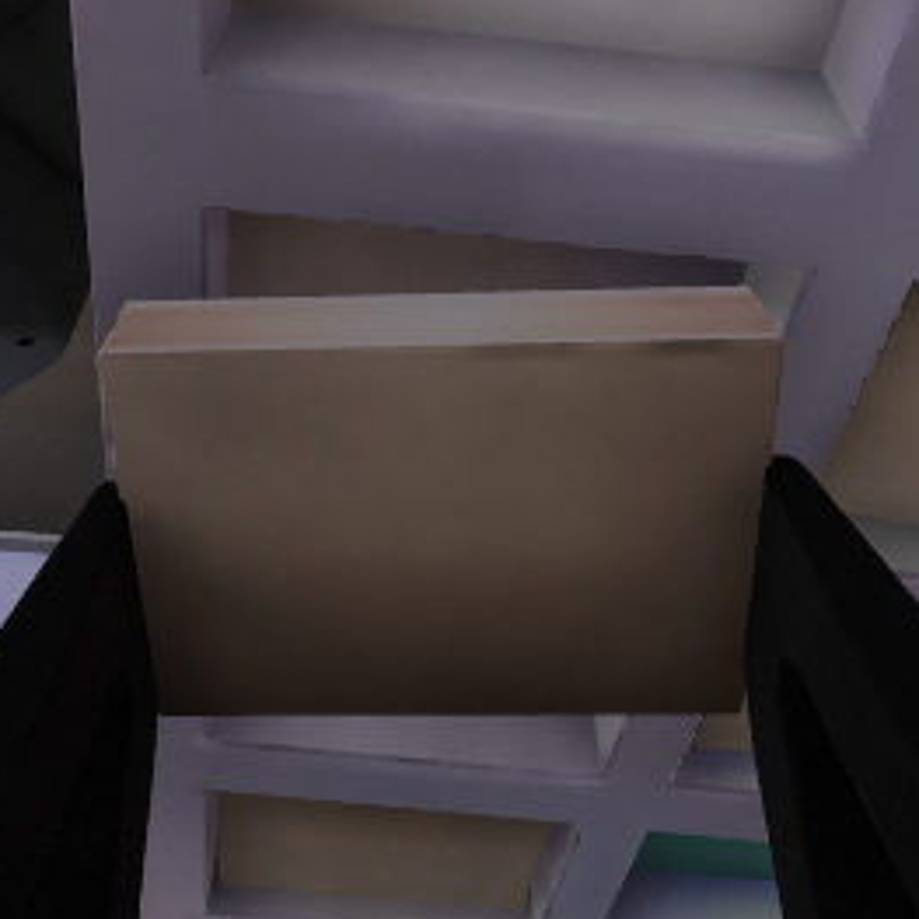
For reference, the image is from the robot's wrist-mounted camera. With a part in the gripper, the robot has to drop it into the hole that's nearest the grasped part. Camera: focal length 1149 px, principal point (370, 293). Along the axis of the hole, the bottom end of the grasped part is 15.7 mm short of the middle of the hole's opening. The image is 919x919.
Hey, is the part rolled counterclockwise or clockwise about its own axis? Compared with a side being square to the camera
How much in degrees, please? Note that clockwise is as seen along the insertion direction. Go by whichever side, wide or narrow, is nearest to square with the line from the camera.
counterclockwise, 1°

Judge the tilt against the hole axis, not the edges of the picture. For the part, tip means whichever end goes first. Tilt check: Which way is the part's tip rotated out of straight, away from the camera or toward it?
The tip is rotated 13° away from the camera.

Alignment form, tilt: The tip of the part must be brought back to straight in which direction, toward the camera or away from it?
The tip must be brought back 13° toward the camera.

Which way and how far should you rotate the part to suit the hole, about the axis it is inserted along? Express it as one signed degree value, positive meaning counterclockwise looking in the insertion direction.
-9°

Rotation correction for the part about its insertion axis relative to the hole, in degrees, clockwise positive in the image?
+9

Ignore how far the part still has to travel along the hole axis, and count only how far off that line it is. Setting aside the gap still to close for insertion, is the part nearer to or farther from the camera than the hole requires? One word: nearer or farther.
nearer
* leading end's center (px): (438, 479)
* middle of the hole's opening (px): (476, 399)
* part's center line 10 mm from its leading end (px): (439, 548)
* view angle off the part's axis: 34°
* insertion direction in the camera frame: [0.05, -0.62, 0.78]
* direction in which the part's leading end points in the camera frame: [0.04, -0.43, 0.90]
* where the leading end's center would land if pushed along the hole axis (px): (439, 363)
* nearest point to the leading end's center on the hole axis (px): (479, 516)
